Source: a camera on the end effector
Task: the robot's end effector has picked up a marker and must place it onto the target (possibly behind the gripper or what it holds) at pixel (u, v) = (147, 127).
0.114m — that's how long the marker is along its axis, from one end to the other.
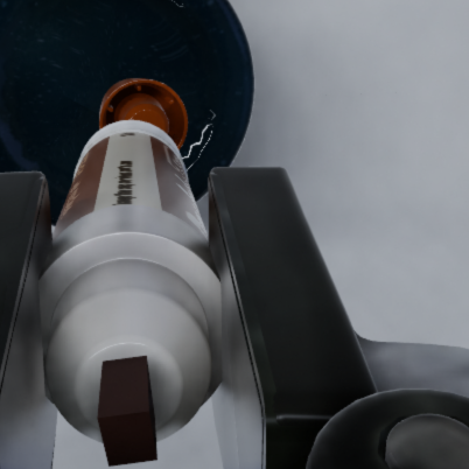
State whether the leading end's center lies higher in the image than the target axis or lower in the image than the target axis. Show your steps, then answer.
Leading end at (131, 172), target at (147, 127)
Gap along the axis ≈ 26.8 mm
Pushed straight on, it lands at (117, 149)
Its miss has a component of 21.7 px down in the image
Scale that way ≈ 5.06 px/mm
Offset = 21.7 / 5.06 = 4.3 mm
Final answer: Lower
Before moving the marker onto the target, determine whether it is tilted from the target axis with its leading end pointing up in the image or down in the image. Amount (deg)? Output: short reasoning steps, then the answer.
Leading end at (131, 172)
50 mm back along its center line: (130, 230)
If it were straight, that would be at (170, 240)
The difference has a component of 10.6 px up in the image
At about 8.0 px/mm, that's 10.6 / 8.0 = 1.3 mm
Its rear end leans asin(1.3 / 50) = 1° that way, so its leading end points down in the image
Final answer: 1 deg down
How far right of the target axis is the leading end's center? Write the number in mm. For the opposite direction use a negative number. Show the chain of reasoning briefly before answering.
Leading end at (131, 172), target at (147, 127)
Gap along the axis ≈ 26.8 mm
Pushed straight on, it lands at (117, 149)
Its miss has a component of 29.5 px left
Scale that way ≈ 5.07 px/mm
Offset = 29.5 / 5.07 = 5.8 mm
Final answer: -5.8
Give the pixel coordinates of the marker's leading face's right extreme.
(183, 171)
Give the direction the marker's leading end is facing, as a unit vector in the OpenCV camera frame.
[-0.05, -0.19, 0.98]
